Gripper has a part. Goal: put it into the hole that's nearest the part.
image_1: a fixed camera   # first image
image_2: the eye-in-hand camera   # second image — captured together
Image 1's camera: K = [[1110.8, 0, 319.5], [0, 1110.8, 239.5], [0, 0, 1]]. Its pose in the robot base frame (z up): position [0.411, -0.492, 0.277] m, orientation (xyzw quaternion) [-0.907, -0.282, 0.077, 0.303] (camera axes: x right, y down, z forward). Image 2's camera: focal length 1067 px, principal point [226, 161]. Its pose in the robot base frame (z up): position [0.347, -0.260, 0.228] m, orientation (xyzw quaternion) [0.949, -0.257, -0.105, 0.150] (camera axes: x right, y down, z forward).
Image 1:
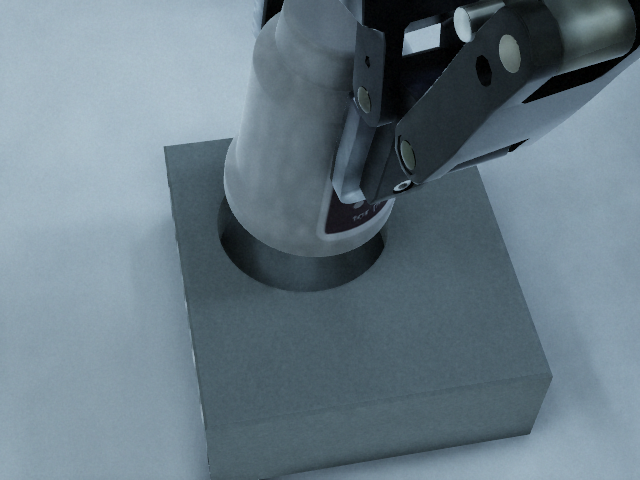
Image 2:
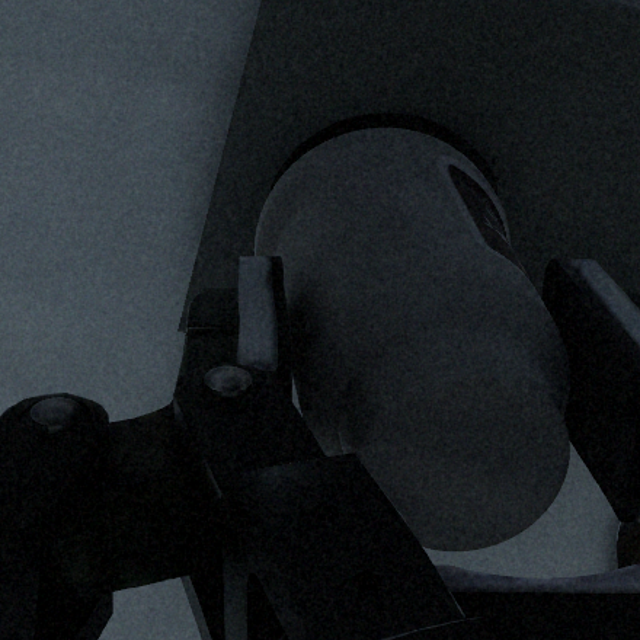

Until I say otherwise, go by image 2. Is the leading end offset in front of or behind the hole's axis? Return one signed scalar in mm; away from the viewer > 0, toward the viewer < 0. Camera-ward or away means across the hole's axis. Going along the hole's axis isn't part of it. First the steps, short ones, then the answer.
Image 2: leading end at [377, 245], hole at [383, 227]
Image 1: leading end at [309, 185], hole at [303, 221]
Let g be the gap along the axis, d the offset away from image 2's camera, and s the offset to the right in image 2
s ≈ -1.2 mm
In image 2 it looks 3.1 mm out along the axis: 0.4 g + 0.92 d + 0.01 s = 3.1
In image 1 it looks 9.6 mm out along the axis: 0.61 g - 0.39 d - 0.69 s = 9.6
Solving: g = 12.9 mm, d = -2.2 mm
Answer: -2.2
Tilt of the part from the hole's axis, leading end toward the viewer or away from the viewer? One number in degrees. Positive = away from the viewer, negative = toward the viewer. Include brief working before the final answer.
If it were straight, the part would be seen about 24° from end-on
It's seen about 23° from end-on
Its back end leans 24 - 23 = 1° toward the viewer, so its leading end points away from the viewer
Answer: +1
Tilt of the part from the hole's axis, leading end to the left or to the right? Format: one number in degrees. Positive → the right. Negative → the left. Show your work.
Leading end at [377, 245]
50 mm back along its center line: [426, 379]
If it were straight, that would be at [380, 391]
The difference has a component of 45.7 px to the right
At about 7.22 px/mm, that's 45.7 / 7.22 = 6.3 mm
Its back end leans asin(6.3 / 50) = 7° that way, so its leading end points to the left
Answer: -7
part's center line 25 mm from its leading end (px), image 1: [320, 130]
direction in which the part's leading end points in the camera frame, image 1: [-0.12, 0.51, 0.85]
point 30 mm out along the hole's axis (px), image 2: [385, 297]
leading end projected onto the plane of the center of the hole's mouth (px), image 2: [376, 217]
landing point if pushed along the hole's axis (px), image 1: [308, 215]
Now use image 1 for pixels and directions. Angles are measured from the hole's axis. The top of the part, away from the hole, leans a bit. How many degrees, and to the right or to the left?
5° to the right
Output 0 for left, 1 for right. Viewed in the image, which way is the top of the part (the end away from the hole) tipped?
1
